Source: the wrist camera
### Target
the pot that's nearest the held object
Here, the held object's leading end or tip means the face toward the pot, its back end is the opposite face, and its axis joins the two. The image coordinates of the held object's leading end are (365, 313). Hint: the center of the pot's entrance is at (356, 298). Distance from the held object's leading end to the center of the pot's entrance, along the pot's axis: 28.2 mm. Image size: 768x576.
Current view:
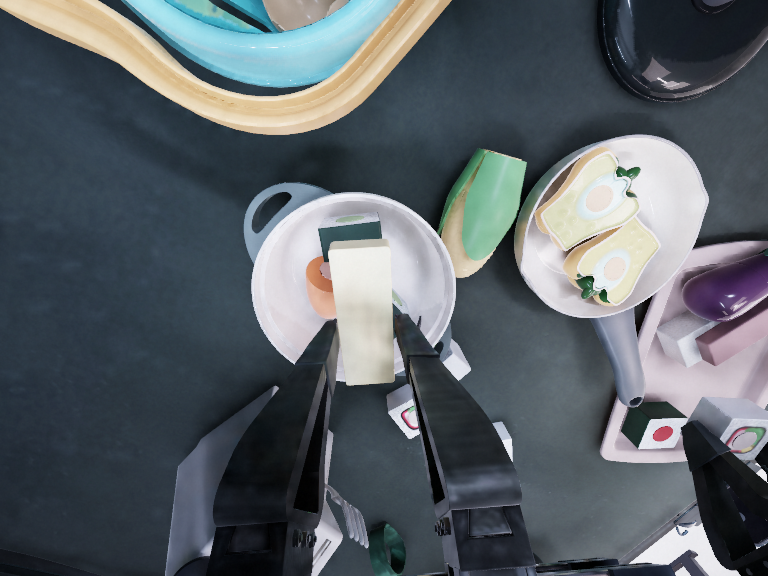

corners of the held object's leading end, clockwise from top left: (329, 241), (388, 238), (393, 369), (346, 372)
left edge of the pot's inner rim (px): (254, 298)
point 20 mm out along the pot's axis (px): (355, 314)
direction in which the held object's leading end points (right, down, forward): [-0.05, -0.48, 0.88]
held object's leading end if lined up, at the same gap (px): (355, 321)
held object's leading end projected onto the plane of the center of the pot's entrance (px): (364, 291)
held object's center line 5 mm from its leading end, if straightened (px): (365, 317)

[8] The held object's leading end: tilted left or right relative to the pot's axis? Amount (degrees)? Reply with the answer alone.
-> right, 1°

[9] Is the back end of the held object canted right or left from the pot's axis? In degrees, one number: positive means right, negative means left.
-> -1

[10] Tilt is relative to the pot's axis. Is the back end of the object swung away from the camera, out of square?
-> Yes

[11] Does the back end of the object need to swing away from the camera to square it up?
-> No

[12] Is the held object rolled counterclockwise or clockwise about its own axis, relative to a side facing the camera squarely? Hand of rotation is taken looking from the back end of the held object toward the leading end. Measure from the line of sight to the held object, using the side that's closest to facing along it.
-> counterclockwise

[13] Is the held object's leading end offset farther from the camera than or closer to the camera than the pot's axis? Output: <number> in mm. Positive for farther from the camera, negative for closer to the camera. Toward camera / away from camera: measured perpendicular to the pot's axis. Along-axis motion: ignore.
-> -4.7

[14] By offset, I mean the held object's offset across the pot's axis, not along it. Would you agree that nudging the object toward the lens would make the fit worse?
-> Yes

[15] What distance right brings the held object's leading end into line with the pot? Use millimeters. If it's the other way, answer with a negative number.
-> -4.9

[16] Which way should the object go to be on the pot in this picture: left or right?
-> left
